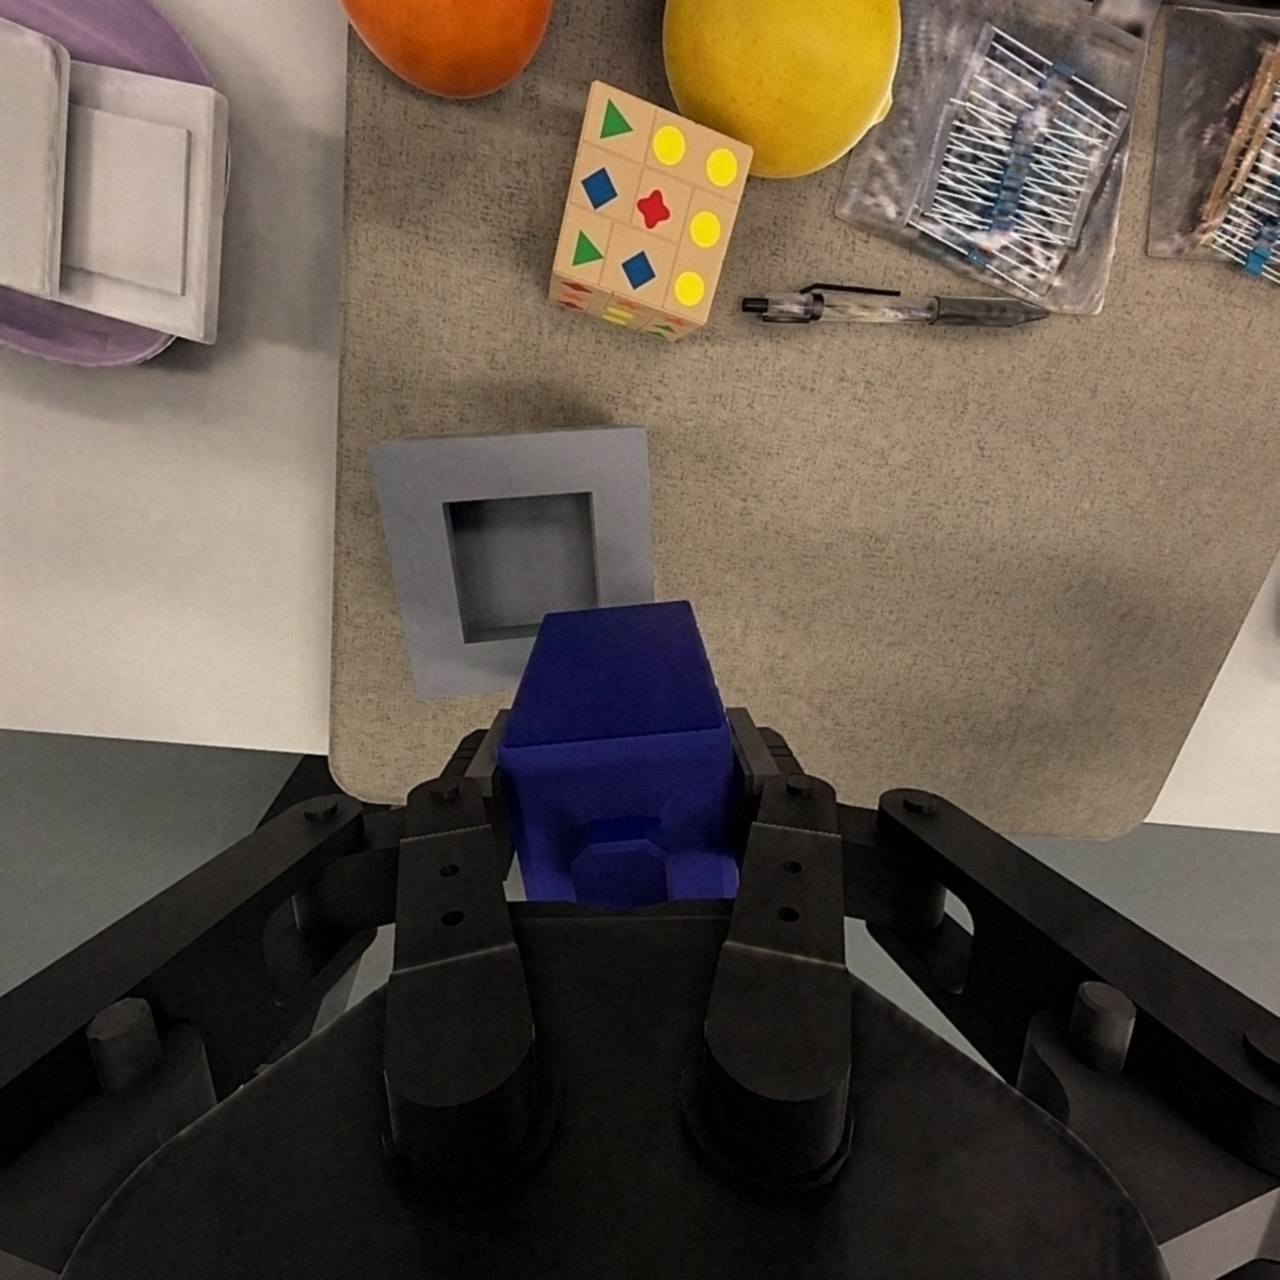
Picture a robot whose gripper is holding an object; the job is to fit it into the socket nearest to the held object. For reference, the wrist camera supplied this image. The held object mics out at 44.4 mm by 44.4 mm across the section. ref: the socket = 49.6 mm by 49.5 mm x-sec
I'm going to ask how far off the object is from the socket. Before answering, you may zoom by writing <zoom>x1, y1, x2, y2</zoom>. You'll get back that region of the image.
<zoom>270, 390, 880, 1000</zoom>
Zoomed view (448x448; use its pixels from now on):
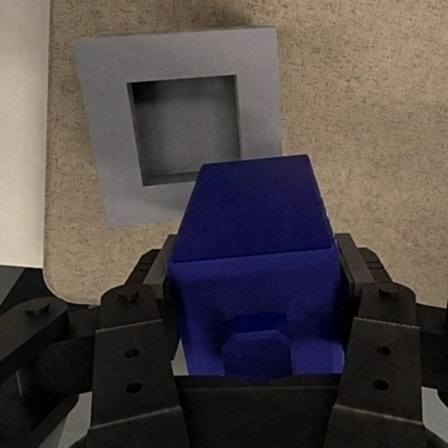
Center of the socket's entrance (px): [188, 131]
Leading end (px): [260, 207]
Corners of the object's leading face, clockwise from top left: [200, 163], [308, 153], [315, 248], [215, 257]
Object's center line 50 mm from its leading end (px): [260, 270]
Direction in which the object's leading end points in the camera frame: [-0.02, -0.36, 0.93]
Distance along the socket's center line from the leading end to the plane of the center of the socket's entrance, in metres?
Unclear from nearly end-on: probably 0.023 to 0.046 m. A side view would settle it.
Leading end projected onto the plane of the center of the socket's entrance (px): [250, 181]
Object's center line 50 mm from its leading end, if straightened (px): [281, 265]
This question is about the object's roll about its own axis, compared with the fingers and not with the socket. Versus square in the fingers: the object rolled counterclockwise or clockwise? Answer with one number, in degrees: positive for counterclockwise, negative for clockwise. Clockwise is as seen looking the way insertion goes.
6
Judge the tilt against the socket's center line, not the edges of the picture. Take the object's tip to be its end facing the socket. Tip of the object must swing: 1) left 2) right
1
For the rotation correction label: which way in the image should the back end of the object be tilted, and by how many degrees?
Right, 8°
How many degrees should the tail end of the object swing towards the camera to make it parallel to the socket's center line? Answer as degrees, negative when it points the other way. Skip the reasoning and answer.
0
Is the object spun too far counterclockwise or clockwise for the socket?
Counterclockwise
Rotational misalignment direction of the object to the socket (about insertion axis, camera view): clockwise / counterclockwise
counterclockwise
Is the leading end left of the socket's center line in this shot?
No
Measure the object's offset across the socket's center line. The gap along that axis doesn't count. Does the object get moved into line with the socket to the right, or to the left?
left
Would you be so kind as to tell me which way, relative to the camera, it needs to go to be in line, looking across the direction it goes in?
Toward the camera
